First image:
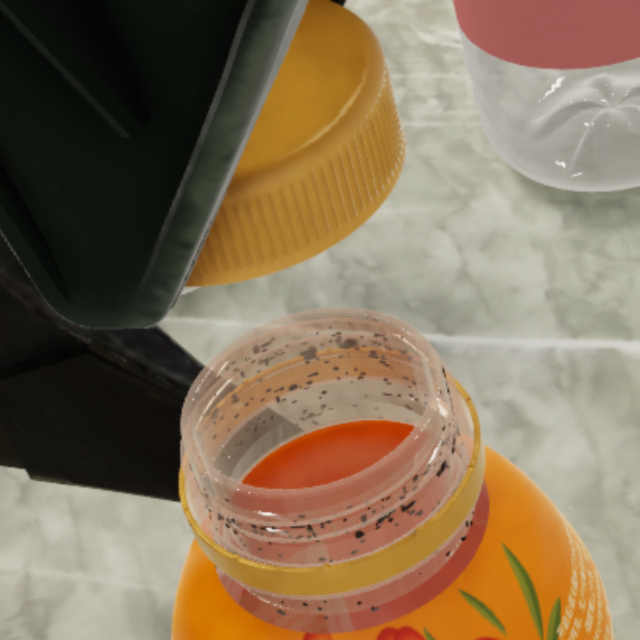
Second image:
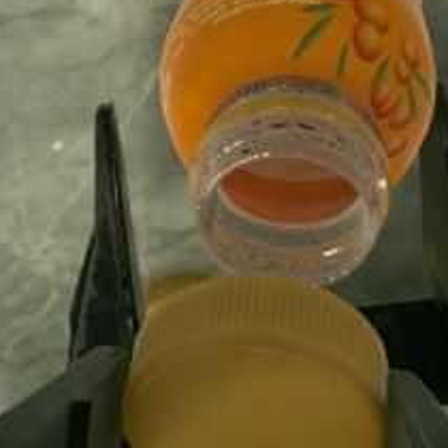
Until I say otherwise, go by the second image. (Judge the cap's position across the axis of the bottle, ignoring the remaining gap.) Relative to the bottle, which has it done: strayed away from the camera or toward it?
away

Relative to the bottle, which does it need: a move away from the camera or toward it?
toward

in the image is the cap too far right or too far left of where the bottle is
too far left

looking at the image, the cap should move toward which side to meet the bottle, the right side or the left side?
the right side

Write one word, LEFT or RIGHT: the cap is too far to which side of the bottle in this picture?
LEFT
